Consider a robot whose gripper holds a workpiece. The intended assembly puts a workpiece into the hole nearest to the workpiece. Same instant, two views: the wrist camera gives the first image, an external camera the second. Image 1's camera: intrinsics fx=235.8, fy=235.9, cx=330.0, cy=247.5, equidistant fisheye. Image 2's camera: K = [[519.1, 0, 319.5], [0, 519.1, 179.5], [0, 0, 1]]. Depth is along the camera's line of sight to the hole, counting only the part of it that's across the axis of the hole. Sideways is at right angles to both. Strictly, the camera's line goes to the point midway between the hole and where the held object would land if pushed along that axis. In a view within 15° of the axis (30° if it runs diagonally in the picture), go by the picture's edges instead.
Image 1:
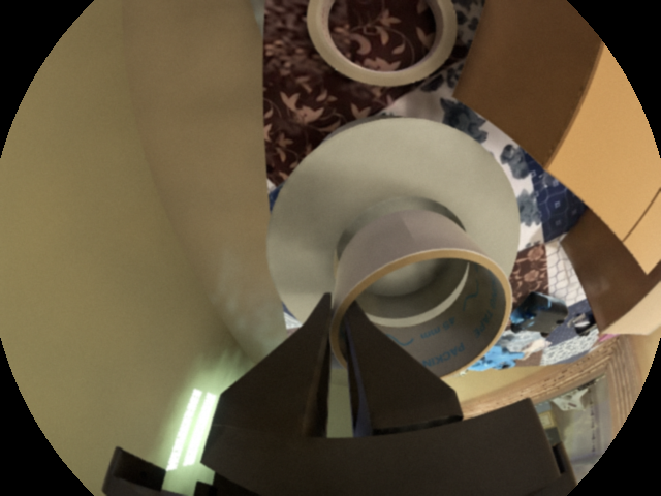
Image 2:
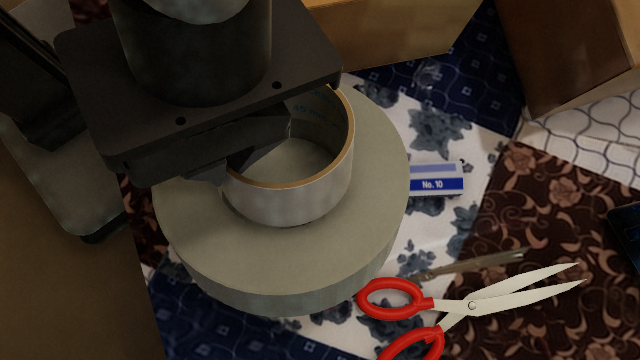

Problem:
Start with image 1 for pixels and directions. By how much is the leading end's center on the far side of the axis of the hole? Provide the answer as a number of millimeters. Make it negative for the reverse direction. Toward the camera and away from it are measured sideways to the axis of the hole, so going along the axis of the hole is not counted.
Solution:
4
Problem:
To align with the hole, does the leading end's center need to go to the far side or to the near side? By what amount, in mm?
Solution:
4 mm to the near side
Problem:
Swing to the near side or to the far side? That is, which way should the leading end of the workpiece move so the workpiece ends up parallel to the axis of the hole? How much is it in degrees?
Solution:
1° to the near side
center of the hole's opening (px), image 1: (404, 266)
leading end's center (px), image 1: (408, 279)
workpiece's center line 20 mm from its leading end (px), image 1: (415, 301)
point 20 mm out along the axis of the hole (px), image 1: (411, 286)
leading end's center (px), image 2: (285, 166)
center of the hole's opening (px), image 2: (281, 168)
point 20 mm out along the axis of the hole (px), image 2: (279, 152)
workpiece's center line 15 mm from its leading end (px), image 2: (283, 153)
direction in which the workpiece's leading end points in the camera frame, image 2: [0.01, 0.50, 0.86]
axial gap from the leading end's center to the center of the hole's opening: 8 mm
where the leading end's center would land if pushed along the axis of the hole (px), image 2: (286, 172)
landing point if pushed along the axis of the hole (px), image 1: (406, 272)
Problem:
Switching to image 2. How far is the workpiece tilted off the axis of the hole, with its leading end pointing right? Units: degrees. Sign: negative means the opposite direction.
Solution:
1
